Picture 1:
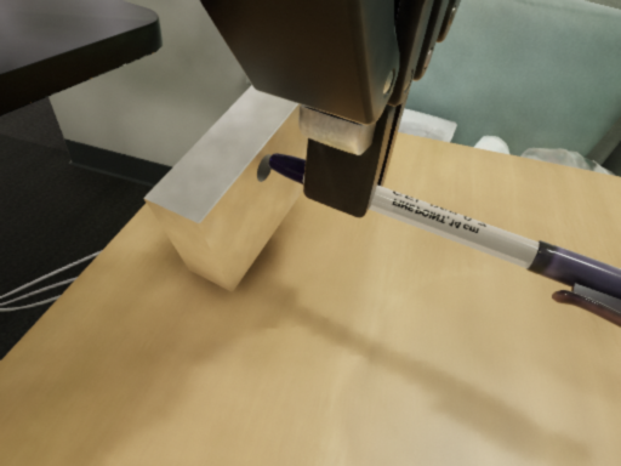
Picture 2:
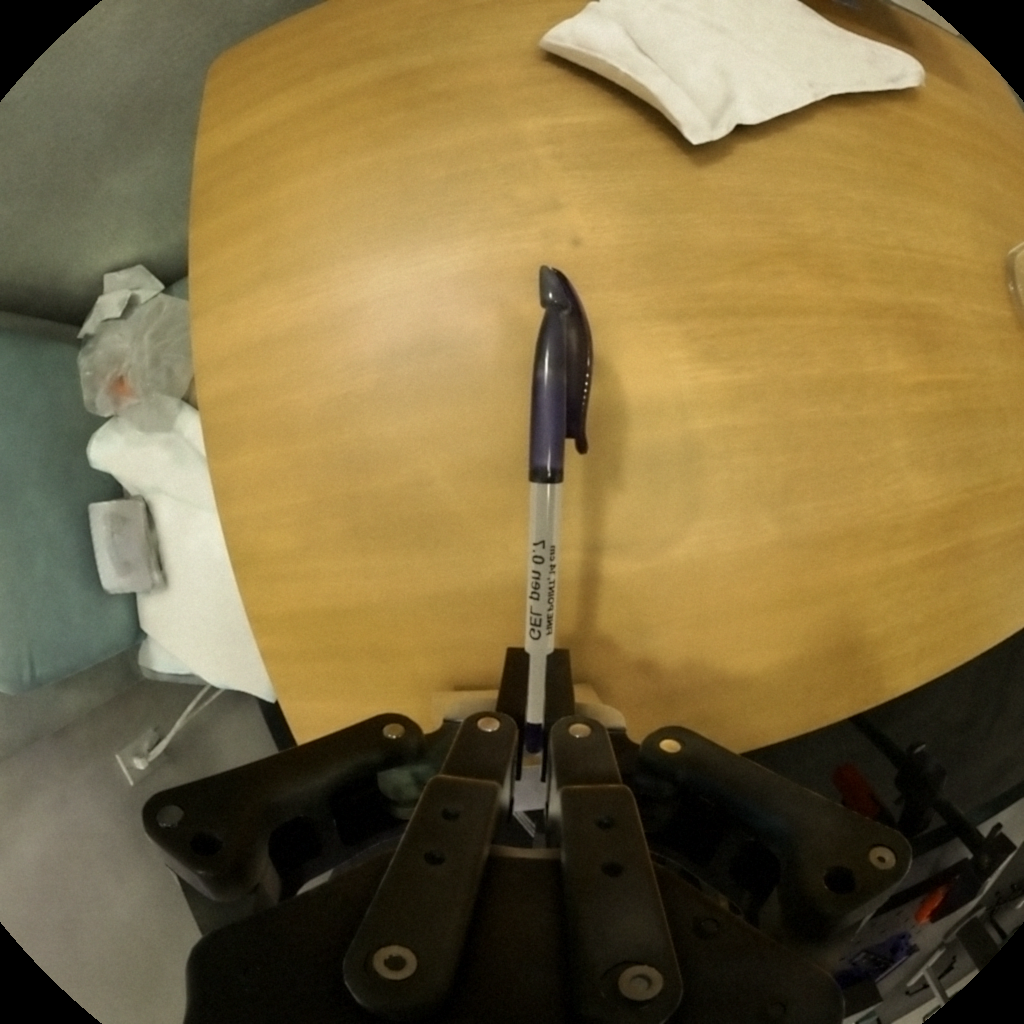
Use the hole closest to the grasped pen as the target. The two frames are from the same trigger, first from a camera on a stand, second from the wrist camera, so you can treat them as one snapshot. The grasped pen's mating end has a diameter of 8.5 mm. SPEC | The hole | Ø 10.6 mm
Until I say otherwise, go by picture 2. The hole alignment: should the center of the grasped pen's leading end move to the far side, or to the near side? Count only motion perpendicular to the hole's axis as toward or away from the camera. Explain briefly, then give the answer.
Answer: Picture 2: leading end at [533, 751], hole at [528, 747]
Picture 1: leading end at [270, 159], hole at [265, 168]
Let g be the gap along the axis, d the offset away from picture 2's camera, and s the offset to the right in picture 2
s ≈ 1.8 mm
In picture 2 it looks -1.0 mm out along the axis: 0.77 g + 0.64 d = -1.0
In picture 1 it looks -3.5 mm across the axis (down is positive): 0.77 d + 0.64 s = -3.5
Solving: g = 3.7 mm, d = -6.0 mm
Final answer: Far side
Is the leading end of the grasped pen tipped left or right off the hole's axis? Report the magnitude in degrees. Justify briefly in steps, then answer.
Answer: Leading end at [533, 751]
50 mm back along its center line: [541, 615]
If it were straight, that would be at [543, 615]
The difference has a component of 1.7 px left
At about 3.54 px/mm, that's 1.7 / 3.54 = 0.5 mm
Its rear end leans asin(0.5 / 50) = 1° that way, so its leading end points right
Final answer: Right, 1°
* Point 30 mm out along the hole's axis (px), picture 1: [338, 196]
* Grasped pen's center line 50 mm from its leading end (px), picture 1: [406, 210]
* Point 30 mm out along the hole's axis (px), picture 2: [533, 675]
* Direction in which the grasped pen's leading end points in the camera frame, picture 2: [-0.03, 0.98, 0.17]
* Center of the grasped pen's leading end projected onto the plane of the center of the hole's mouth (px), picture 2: [532, 759]
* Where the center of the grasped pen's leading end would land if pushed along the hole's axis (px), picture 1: [262, 156]
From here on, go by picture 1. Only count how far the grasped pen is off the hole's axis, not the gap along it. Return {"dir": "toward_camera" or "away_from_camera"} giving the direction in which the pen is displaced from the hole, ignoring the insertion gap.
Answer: {"dir": "toward_camera"}
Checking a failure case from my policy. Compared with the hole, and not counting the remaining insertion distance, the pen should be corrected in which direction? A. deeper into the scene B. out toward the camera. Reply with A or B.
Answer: A
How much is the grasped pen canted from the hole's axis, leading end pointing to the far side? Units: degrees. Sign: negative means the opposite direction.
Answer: 0
